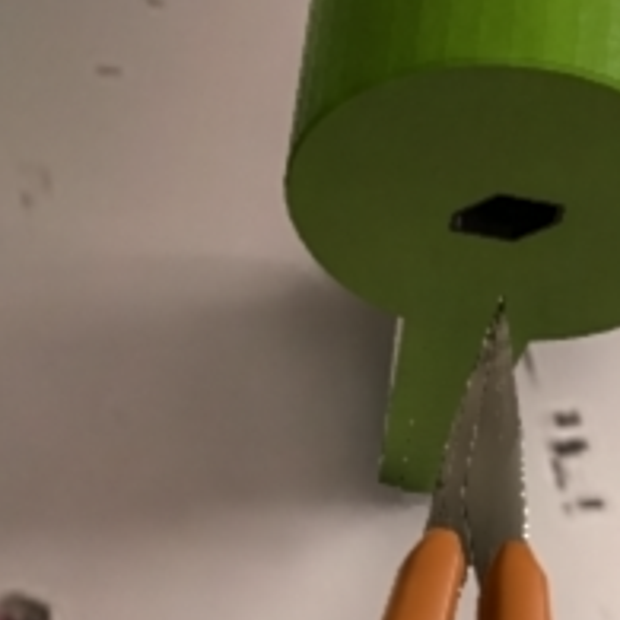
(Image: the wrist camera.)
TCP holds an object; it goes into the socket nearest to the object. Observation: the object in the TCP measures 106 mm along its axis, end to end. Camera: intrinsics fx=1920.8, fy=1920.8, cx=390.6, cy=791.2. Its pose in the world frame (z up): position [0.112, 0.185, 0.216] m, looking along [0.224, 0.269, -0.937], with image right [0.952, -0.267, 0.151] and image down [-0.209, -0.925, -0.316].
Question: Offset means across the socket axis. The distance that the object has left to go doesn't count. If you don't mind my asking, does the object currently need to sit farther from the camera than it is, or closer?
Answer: farther
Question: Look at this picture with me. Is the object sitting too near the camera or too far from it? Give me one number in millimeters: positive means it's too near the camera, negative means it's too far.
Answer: +3.2 mm
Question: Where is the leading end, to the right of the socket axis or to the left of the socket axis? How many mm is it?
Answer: 0.2 mm right
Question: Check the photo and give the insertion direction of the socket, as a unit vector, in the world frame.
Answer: [0.37, 0.93, 0.00]
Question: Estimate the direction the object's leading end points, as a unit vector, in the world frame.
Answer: [0.37, 0.93, 0.02]
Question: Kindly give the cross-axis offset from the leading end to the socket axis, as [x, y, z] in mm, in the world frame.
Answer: [0.2, -0.1, -3.2]
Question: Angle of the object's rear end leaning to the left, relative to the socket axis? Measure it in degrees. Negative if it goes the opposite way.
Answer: 0
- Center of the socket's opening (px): (506, 218)
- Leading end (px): (500, 300)
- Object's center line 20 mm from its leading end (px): (481, 486)
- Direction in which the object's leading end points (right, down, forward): [0.11, -0.94, 0.32]
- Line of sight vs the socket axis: 54°
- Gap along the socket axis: 11.8 mm
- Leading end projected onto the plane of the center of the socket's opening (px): (510, 198)
